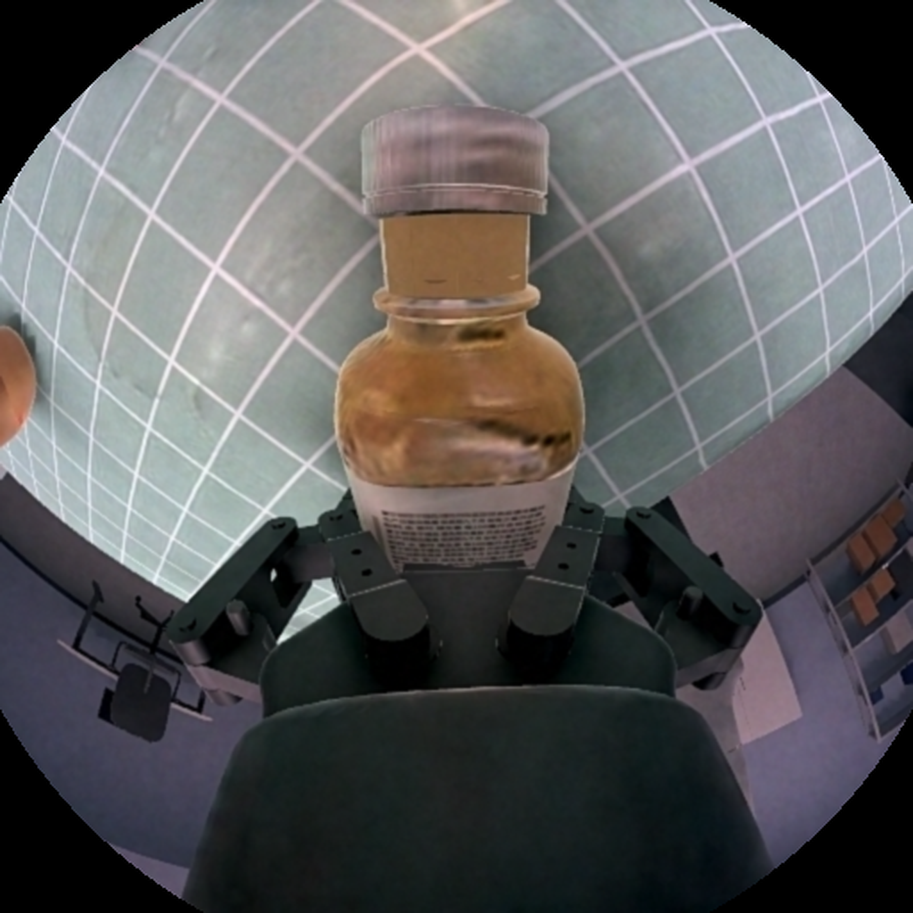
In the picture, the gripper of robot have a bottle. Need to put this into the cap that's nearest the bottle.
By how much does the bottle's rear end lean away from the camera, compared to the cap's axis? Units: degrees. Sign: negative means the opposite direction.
0

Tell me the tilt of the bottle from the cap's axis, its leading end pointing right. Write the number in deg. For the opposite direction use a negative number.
-1

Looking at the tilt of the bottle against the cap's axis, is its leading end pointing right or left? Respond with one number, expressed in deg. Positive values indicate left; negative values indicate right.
1

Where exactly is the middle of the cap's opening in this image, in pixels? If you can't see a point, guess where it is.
(454, 209)

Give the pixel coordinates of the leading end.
(454, 213)

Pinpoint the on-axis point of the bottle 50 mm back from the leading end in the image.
(458, 394)

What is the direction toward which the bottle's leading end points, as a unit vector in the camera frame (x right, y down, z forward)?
[-0.02, -0.78, -0.62]

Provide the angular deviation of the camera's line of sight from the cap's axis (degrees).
90 deg

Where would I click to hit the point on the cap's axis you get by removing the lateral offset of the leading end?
(454, 213)

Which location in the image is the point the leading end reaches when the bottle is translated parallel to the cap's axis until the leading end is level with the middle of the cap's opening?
(454, 209)
